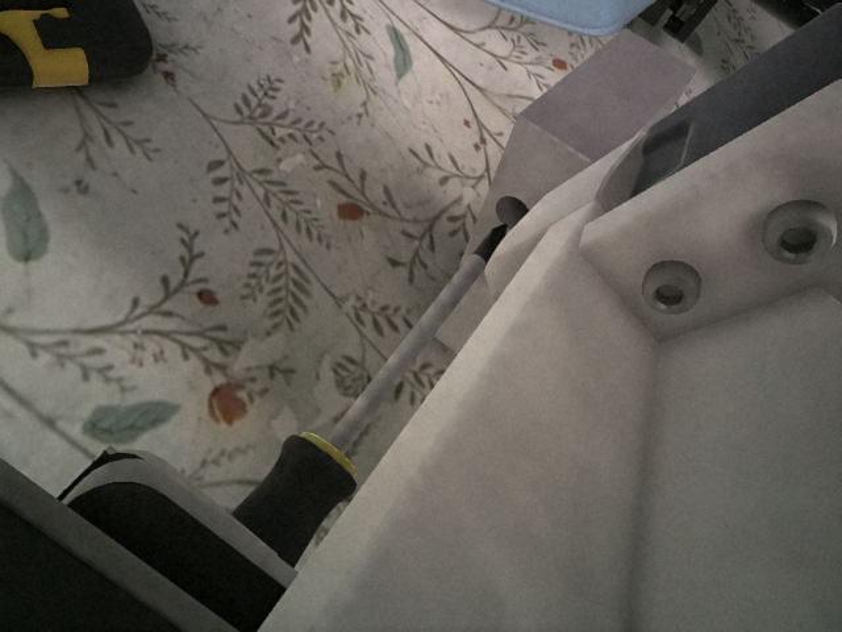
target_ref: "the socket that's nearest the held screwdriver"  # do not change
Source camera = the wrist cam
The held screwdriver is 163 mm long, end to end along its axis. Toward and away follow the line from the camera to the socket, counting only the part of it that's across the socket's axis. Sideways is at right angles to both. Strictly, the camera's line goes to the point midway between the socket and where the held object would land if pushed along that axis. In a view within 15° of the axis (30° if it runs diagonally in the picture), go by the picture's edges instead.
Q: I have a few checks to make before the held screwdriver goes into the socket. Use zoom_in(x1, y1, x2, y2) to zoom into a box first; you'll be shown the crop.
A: zoom_in(440, 150, 580, 290)
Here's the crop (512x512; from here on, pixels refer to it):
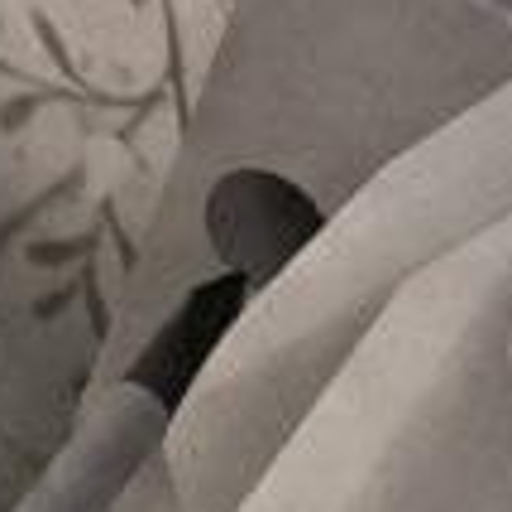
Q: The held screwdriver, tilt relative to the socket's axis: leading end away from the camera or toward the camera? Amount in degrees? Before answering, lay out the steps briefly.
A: Leading end at (241, 275)
20 mm back along its center line: (100, 459)
If it were straight, that would be at (92, 422)
The difference has a component of 23.4 px away from the camera
At about 8.91 px/mm, that's 23.4 / 8.91 = 2.6 mm
Its rear end leans asin(2.6 / 20) = 7° that way, so its leading end points toward the camera
Answer: 7 degrees toward
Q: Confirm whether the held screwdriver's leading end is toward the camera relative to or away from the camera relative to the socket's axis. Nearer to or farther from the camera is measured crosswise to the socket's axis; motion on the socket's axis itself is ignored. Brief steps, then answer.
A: Leading end at (241, 275), socket at (267, 233)
Gap along the axis ≈ 0.9 mm
Pushed straight in, it lands at (248, 269)
Its miss has a component of 38.7 px away from the camera
Scale that way ≈ 9.71 px/mm
Offset = 38.7 / 9.71 = 4.0 mm
Answer: Away
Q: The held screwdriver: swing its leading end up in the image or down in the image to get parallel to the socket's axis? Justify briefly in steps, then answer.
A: Leading end at (241, 275)
20 mm back along its center line: (100, 459)
If it were straight, that would be at (92, 422)
The difference has a component of 33.1 px down in the image
At about 14.19 px/mm, that's 33.1 / 14.19 = 2.3 mm
Its rear end leans asin(2.3 / 20) = 7° that way, so its leading end points up in the image
Answer: Down
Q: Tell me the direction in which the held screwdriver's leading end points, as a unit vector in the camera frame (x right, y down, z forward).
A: [0.56, -0.71, 0.42]
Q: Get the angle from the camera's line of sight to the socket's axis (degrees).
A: 45
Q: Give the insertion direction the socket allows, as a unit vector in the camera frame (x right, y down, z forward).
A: [0.60, -0.59, 0.54]
